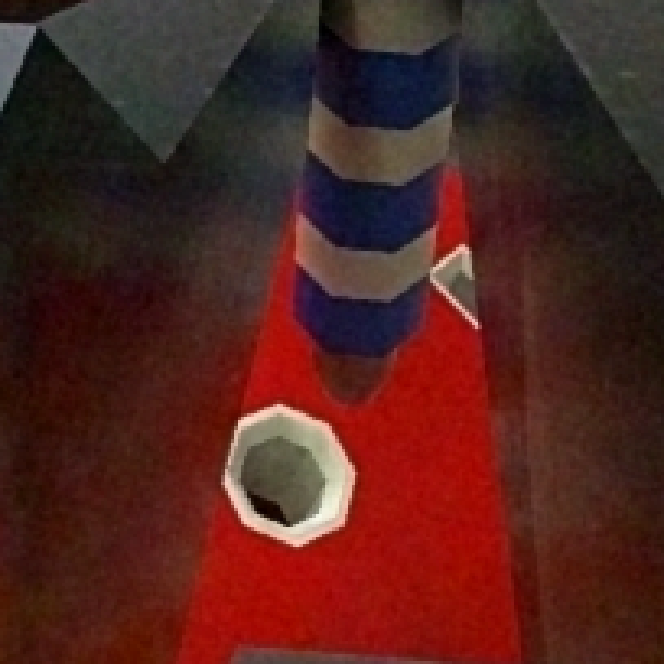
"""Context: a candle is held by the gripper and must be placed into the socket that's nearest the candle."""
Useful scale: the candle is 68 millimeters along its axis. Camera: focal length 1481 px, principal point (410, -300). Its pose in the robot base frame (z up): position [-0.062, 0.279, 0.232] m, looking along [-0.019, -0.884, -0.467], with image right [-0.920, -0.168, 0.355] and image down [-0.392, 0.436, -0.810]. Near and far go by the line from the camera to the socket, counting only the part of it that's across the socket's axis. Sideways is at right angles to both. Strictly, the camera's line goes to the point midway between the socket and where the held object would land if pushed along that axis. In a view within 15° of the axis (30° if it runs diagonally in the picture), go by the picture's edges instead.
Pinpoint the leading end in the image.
(350, 381)

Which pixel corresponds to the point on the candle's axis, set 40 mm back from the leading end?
(383, 65)

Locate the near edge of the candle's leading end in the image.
(336, 408)

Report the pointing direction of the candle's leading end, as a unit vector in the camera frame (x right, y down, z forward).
[-0.09, 0.87, 0.48]

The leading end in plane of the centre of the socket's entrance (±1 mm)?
no

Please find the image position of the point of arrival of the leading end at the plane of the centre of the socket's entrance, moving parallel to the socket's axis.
(285, 497)

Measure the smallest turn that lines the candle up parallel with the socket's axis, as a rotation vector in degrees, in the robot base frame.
[2, -16, 0]

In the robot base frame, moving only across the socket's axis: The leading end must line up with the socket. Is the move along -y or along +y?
-y

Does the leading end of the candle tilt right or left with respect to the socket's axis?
right

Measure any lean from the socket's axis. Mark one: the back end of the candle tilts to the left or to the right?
left

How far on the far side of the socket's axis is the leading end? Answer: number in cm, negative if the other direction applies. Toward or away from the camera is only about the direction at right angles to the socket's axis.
-0.25

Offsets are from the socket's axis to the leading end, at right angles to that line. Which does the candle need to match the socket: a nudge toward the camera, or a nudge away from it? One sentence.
It needs a nudge away from the camera.

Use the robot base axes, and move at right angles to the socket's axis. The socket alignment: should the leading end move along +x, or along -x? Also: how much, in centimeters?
+x, 0.04 cm

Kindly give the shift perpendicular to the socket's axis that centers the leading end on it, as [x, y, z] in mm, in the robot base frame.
[0.4, -2.7, 0.0]
